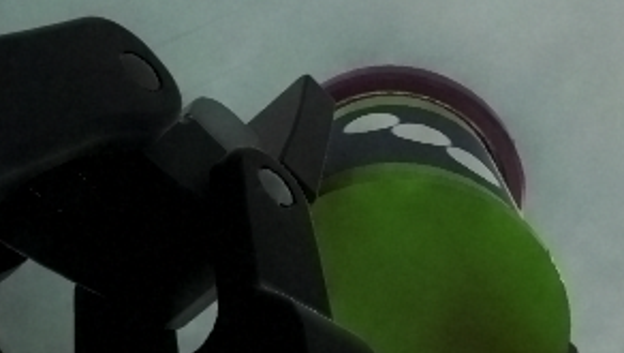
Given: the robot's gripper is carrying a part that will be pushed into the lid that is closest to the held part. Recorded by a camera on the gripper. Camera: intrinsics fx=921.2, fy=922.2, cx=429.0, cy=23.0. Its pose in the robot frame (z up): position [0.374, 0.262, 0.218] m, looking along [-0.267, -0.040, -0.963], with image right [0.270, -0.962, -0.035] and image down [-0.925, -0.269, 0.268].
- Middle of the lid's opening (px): (396, 192)
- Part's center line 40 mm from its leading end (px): (393, 299)
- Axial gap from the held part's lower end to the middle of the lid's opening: 4.9 mm
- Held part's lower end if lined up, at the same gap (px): (395, 203)
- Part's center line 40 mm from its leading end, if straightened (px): (377, 299)
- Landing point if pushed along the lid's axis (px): (398, 170)
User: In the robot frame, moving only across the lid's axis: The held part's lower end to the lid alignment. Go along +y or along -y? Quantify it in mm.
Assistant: -y, 0.9 mm
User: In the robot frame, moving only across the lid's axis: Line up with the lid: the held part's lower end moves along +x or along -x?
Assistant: -x
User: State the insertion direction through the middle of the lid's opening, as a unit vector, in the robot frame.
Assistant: [0.00, 0.00, -1.00]
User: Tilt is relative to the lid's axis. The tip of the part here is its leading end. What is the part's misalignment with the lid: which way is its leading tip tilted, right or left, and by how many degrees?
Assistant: Left, 3 degrees
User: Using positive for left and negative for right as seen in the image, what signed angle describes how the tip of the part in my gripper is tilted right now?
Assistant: 3°
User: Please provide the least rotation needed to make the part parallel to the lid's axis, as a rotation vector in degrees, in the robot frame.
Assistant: [-3, -1, 0]
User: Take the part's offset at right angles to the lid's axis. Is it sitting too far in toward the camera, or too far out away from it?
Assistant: Too far in toward the camera
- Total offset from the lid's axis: 4.6 mm
